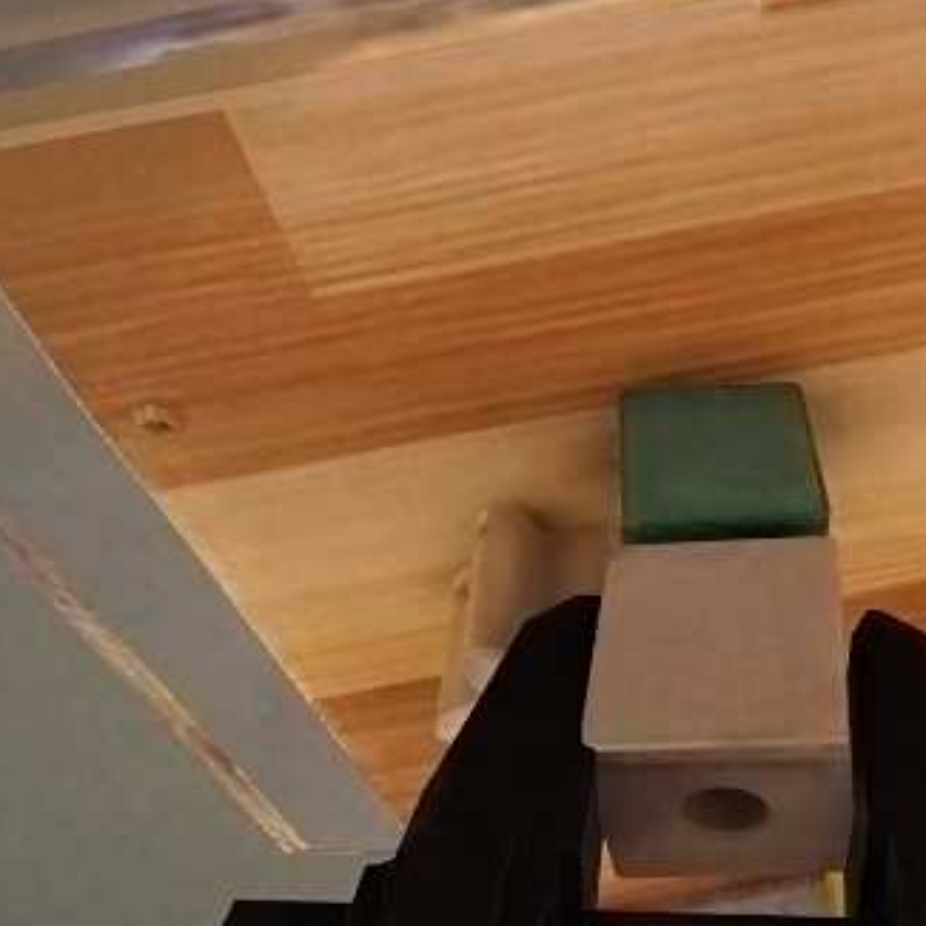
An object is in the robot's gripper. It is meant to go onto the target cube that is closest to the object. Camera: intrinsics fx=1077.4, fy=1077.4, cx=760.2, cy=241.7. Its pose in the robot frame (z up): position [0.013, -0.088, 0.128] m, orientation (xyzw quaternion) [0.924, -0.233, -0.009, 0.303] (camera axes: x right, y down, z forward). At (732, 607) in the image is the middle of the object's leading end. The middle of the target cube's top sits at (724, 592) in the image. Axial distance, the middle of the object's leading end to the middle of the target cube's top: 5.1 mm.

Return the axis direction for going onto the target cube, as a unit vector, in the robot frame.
[0.00, 0.00, -1.00]
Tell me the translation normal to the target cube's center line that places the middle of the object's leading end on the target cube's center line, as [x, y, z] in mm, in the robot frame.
[-2.0, -2.7, 0.0]
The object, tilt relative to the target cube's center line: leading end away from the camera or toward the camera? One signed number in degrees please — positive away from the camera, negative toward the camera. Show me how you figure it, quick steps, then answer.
Leading end at (732, 607)
20 mm back along its center line: (727, 744)
If it were straight, that would be at (748, 743)
The difference has a component of 0.8 px toward the camera
At about 4.48 px/mm, that's 0.8 / 4.48 = 0.2 mm
Its back end leans asin(0.2 / 20) = 1° that way, so its leading end points away from the camera
Final answer: +1
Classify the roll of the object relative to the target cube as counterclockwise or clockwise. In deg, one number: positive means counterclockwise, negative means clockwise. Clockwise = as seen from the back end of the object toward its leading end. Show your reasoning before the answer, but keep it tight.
Across its leading end, its midline runs from (624, 611) to (841, 602)
Matched to the target cube, that would run from (622, 602) to (840, 612)
So it's rolled about 8° counterclockwise
Final answer: +8
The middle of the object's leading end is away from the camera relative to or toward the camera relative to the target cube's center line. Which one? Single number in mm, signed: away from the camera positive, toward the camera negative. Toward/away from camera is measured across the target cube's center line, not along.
-3.3
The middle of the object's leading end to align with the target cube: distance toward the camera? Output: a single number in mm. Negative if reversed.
-3.3
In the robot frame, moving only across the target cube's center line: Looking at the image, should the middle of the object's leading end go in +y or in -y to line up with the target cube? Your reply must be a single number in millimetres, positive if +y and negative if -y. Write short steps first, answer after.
Move right ≈ -0.8 mm, along [0.92, -0.39, 0.00]
Move away from the camera ≈ 3.3 mm, along [-0.39, -0.92, 0.00]
y: -0.8 × -0.39 + 3.3 × -0.92 = -2.7 mm
Final answer: -2.7
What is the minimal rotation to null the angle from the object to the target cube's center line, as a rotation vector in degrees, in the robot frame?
[3, 7, 0]
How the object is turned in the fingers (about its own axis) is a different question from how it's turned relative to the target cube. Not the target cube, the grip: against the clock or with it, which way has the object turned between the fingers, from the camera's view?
against
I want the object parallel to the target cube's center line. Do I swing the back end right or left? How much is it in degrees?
right, 8°
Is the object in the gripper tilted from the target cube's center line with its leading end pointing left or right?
right
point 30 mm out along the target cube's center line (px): (748, 797)
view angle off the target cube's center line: 53°
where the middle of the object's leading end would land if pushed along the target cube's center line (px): (728, 577)
